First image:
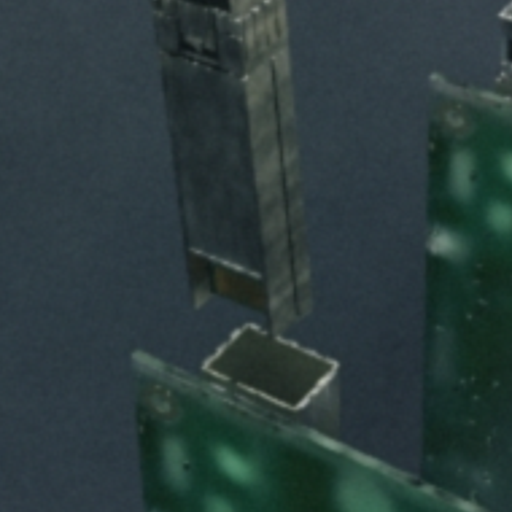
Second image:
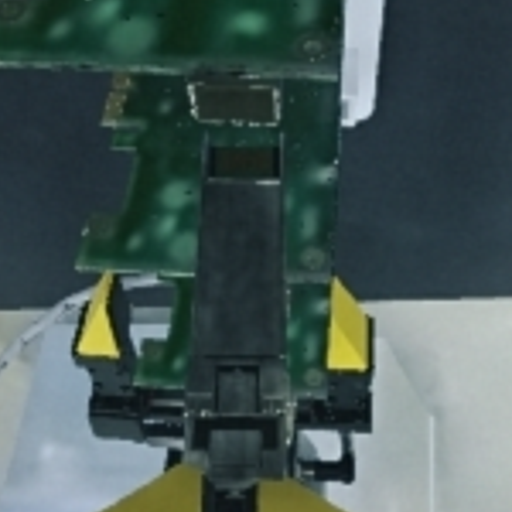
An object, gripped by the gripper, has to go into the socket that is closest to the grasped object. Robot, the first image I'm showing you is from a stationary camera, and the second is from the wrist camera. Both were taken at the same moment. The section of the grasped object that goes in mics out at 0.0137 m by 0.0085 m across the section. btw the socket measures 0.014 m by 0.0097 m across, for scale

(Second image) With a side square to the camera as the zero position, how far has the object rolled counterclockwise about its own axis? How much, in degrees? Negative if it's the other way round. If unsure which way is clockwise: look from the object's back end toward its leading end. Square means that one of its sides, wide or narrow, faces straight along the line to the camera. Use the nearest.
+2
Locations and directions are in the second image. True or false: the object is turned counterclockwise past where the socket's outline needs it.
False
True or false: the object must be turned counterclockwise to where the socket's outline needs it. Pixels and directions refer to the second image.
True
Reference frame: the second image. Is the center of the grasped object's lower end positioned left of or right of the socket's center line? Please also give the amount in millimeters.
2.7 mm right
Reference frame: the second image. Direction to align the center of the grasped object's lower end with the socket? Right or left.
left
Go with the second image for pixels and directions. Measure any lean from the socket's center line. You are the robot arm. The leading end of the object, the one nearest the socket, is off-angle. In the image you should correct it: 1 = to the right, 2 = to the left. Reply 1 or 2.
1
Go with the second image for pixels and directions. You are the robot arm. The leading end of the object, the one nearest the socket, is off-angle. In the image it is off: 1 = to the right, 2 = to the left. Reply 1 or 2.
2
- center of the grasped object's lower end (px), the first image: [252, 311]
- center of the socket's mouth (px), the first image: [270, 366]
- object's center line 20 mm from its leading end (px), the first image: [237, 183]
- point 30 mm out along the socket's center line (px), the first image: [263, 184]
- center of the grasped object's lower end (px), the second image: [245, 142]
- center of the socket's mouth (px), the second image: [234, 104]
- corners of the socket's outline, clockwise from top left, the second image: [191, 84], [273, 87], [276, 123], [198, 120]
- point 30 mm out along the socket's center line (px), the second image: [211, 255]
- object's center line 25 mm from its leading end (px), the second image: [241, 275]
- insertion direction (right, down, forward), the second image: [0.07, -0.82, 0.57]
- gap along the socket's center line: 7.9 mm
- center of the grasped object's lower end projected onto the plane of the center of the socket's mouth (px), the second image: [250, 106]
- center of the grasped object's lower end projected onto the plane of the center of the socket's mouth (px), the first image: [254, 357]
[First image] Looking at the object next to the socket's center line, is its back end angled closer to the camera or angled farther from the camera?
farther
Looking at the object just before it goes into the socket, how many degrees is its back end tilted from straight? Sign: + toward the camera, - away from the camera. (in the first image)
-4°
